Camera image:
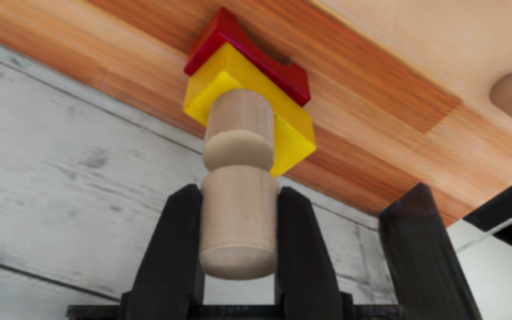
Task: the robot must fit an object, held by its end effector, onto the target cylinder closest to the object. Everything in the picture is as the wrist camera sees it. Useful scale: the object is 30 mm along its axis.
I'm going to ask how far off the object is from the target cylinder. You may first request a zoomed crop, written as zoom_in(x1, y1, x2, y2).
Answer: zoom_in(150, 90, 380, 320)
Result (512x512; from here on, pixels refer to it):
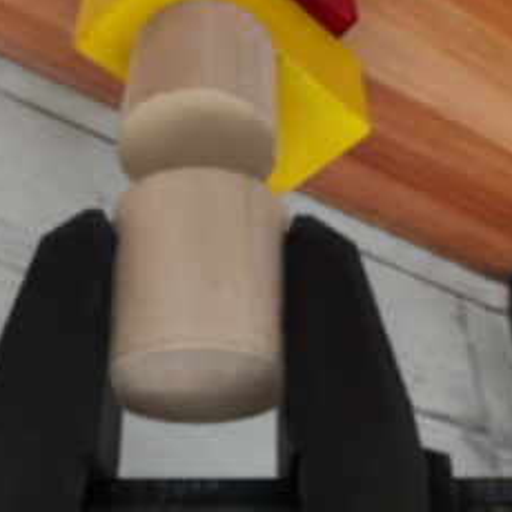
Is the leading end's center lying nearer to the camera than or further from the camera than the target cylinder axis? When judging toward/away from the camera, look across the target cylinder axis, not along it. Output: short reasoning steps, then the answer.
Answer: Leading end at (200, 217), target cylinder at (196, 153)
Gap along the axis ≈ 13.0 mm
Pushed straight on, it lands at (203, 164)
Its miss has a component of 10.8 px further from the camera
Scale that way ≈ 4.22 px/mm
Offset = 10.8 / 4.22 = 2.6 mm
So: Further
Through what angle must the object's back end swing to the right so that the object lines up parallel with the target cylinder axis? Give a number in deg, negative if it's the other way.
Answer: -2
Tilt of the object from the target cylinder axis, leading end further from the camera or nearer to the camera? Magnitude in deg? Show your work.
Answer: If it were straight, the object would be seen about 46° from end-on
It's seen about 57° from end-on
Its back end leans 57 - 46 = 11° further from the camera, so its leading end points nearer to the camera
So: Nearer, 11°
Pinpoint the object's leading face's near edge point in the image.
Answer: (204, 164)
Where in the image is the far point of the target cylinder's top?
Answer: (193, 211)
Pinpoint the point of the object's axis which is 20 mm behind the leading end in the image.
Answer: (198, 326)
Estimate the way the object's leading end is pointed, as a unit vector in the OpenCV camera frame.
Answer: [-0.01, -0.80, 0.61]
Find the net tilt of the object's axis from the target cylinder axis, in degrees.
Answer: 11°
